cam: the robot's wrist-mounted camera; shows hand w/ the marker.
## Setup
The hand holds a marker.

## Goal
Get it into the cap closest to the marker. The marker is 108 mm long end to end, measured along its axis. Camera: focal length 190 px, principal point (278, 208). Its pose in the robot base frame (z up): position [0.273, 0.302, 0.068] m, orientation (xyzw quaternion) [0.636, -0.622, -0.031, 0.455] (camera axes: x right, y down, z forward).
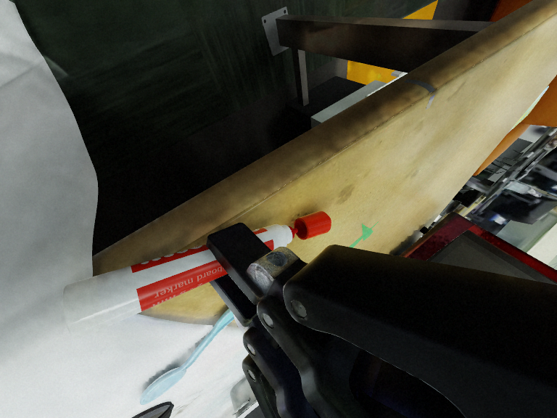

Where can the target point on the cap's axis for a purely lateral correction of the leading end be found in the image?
(292, 231)

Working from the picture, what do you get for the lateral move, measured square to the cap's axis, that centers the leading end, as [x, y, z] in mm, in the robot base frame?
[-3.5, 0.0, -2.2]

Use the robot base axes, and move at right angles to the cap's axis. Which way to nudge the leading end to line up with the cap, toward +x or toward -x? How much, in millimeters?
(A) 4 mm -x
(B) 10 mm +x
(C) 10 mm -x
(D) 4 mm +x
A

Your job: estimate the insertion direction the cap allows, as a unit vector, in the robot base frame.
[0.00, -1.00, 0.00]

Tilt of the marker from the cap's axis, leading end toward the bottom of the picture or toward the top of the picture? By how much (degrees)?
Up, 1°

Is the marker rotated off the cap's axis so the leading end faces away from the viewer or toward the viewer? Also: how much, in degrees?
Away, 7°

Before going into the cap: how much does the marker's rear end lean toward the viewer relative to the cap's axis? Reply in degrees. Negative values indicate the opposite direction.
+7

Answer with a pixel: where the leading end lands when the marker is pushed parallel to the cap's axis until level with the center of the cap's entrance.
(304, 227)

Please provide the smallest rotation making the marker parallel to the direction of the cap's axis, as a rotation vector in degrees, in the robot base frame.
[-5, 0, 5]

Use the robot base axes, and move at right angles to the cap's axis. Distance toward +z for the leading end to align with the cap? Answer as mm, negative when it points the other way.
-2

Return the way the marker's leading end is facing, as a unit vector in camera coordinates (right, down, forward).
[0.75, -0.18, 0.64]

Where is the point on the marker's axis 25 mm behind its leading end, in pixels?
(267, 240)

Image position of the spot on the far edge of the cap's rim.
(295, 230)

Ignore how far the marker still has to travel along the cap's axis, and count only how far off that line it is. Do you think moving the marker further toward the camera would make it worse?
Yes

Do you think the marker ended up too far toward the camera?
Yes

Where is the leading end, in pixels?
(296, 230)

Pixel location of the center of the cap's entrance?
(300, 229)

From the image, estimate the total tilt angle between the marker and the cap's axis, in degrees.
7°
